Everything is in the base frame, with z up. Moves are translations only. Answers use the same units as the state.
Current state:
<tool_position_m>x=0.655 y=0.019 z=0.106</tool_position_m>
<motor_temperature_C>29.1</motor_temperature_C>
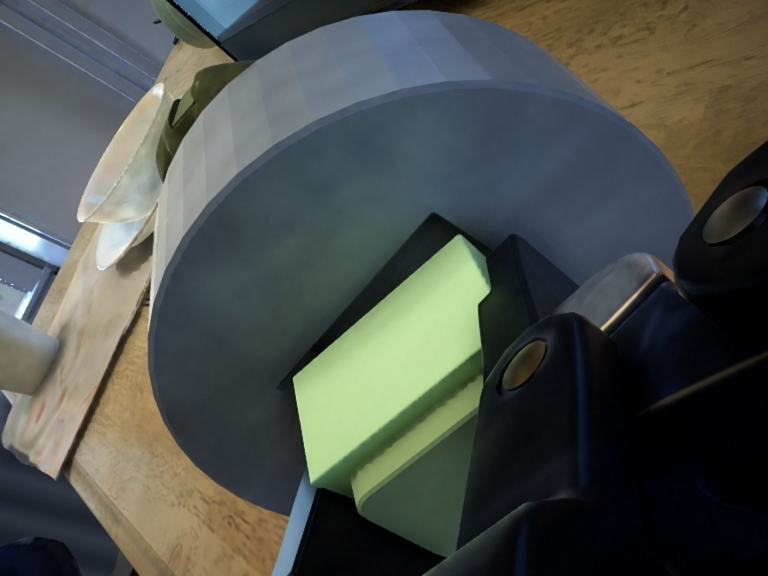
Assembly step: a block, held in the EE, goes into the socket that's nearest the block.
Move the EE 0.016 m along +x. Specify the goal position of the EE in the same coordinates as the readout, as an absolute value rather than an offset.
x=0.671 y=0.019 z=0.106
